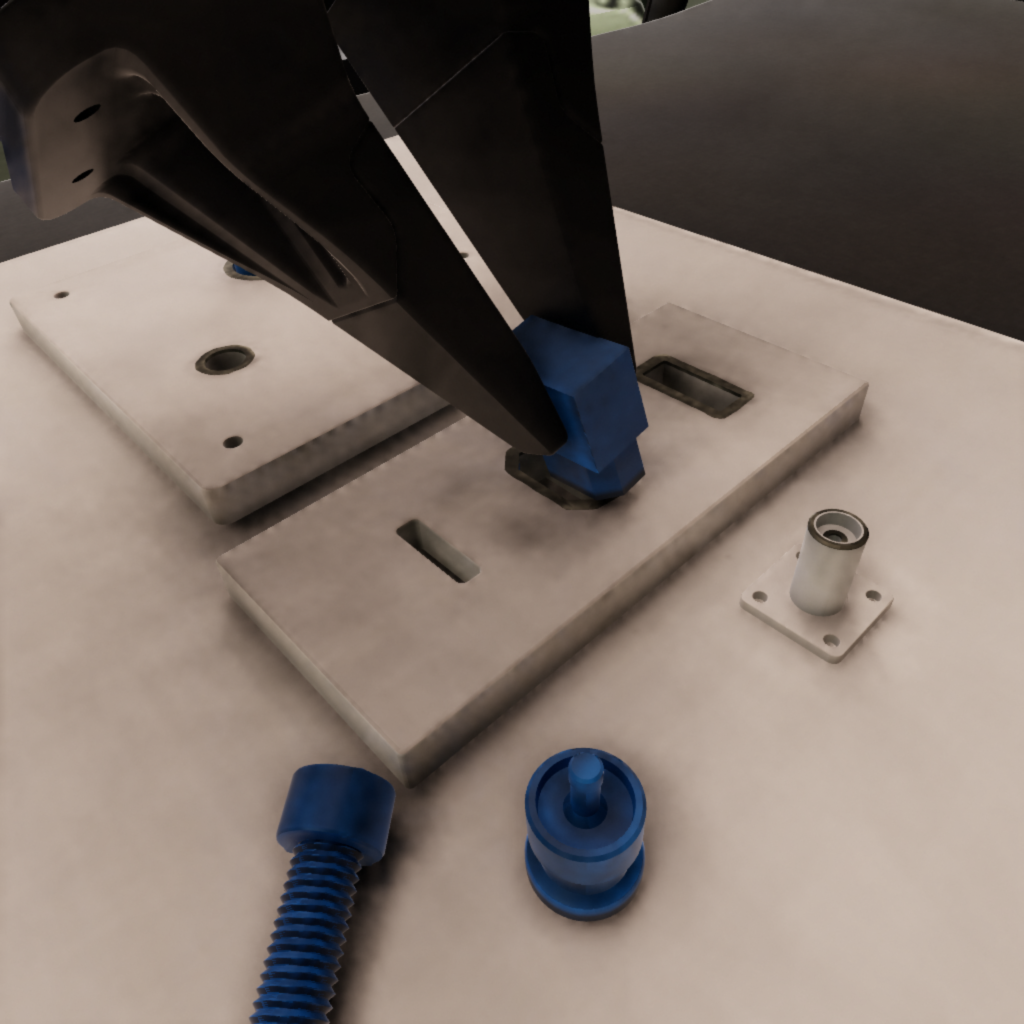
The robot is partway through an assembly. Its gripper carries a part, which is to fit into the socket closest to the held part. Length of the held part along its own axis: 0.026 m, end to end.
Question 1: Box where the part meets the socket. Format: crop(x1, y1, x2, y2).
crop(470, 300, 750, 580)
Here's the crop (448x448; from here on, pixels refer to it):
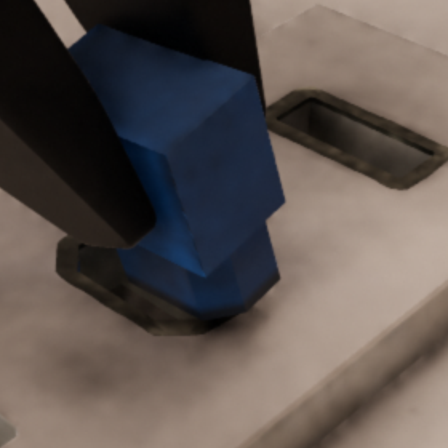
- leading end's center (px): [192, 275]
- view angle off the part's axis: 47°
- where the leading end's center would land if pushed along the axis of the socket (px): [192, 291]
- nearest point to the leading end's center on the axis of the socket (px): [146, 257]

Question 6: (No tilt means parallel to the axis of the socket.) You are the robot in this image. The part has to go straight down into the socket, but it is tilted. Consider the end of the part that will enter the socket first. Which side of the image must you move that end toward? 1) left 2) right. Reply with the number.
1

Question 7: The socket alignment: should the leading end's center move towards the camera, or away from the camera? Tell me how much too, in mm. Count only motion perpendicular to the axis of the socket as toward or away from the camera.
3 mm away

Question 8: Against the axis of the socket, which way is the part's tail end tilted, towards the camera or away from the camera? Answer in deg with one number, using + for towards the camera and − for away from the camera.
+5
